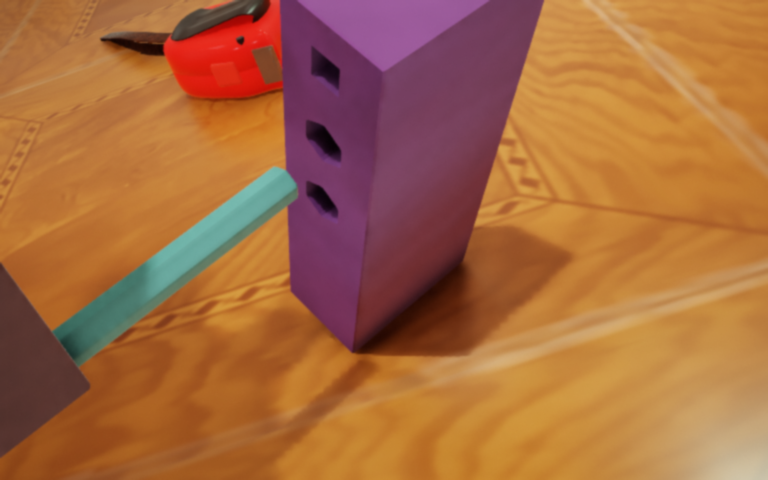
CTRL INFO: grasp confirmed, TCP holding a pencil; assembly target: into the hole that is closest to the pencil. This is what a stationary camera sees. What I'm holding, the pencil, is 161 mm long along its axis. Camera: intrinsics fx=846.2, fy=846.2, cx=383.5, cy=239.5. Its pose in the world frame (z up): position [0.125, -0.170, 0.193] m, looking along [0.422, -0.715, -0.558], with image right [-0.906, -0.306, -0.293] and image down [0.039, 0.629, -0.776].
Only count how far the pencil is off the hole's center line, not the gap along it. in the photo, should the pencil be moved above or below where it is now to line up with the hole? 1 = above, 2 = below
1
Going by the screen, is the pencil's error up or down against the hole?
The error is down on the screen.
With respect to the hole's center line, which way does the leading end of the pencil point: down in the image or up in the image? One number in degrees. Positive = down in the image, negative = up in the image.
-2
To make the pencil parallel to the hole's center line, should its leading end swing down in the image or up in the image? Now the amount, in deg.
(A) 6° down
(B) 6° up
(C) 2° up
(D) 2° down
D
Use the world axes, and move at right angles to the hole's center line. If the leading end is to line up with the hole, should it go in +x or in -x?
+x
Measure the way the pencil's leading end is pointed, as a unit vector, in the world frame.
[-0.49, -0.87, 0.03]
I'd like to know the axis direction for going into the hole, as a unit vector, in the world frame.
[-0.50, -0.87, 0.00]
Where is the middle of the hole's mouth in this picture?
[323, 143]
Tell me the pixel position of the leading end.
[287, 181]
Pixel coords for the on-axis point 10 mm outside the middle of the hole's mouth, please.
[290, 166]
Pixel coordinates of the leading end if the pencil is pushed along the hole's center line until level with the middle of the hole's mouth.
[328, 152]
